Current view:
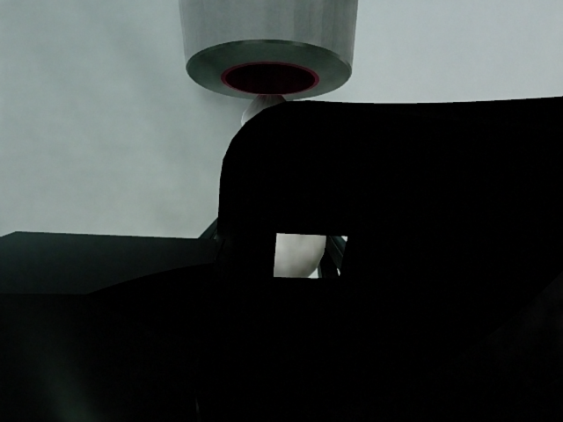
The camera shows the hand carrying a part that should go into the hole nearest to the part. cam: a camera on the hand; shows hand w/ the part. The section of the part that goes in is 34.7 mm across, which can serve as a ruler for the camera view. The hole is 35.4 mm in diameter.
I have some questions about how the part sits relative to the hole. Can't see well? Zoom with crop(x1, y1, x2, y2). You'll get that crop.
crop(200, 30, 370, 200)
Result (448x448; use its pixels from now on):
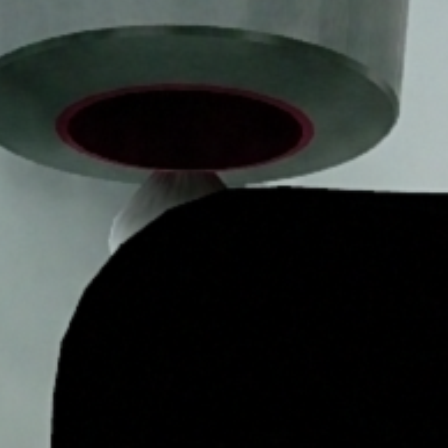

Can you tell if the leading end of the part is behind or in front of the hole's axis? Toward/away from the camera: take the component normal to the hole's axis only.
behind

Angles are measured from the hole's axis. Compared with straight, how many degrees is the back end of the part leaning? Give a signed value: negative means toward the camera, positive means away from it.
+14°

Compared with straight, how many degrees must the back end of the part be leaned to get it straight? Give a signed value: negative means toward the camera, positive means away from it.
-14°
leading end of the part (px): [184, 171]
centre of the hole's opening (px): [186, 138]
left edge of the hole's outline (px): [69, 136]
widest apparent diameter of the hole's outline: 236 px
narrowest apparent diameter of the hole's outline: 80 px
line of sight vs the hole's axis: 74°
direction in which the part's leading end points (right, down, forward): [0.01, -0.86, -0.51]
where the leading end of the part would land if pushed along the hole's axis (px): [184, 146]
